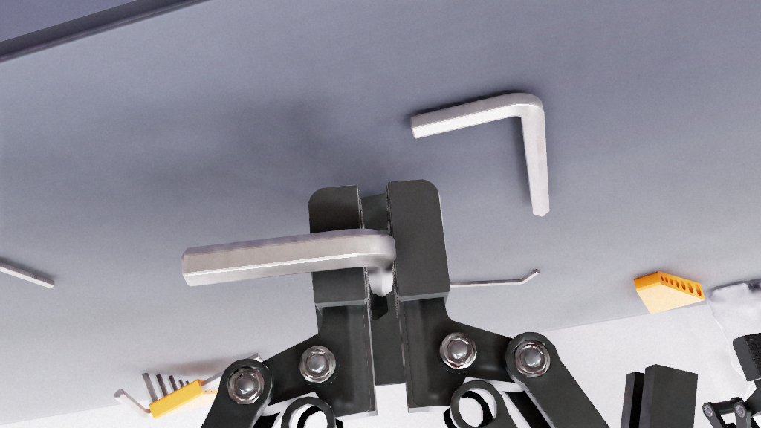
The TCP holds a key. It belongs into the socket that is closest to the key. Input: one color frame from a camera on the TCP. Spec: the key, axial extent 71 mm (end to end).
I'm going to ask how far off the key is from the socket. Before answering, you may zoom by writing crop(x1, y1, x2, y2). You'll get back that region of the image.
crop(320, 220, 450, 350)
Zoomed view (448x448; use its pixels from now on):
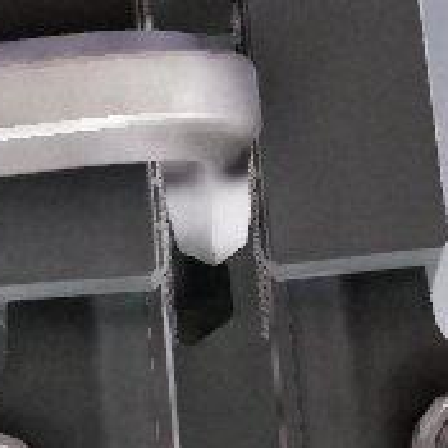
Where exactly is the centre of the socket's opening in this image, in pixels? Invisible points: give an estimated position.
(185, 294)
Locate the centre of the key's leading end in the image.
(210, 226)
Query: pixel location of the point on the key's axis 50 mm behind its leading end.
(204, 142)
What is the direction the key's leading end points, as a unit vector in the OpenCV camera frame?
[0.01, 0.19, 0.98]
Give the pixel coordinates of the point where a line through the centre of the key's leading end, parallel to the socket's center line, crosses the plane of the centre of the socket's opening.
(212, 226)
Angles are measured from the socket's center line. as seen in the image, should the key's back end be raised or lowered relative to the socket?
it should be lowered.
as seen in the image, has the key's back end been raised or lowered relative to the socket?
it's been raised.
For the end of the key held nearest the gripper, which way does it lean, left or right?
right
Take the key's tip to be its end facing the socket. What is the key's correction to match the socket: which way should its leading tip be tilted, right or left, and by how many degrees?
Right, 10 degrees
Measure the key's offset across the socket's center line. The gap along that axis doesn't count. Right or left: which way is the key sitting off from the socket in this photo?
right
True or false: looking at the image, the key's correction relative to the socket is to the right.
False
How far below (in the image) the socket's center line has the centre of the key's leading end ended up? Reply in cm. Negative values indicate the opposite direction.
-0.48
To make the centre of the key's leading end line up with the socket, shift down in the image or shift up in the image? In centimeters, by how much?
down, 0.48 cm
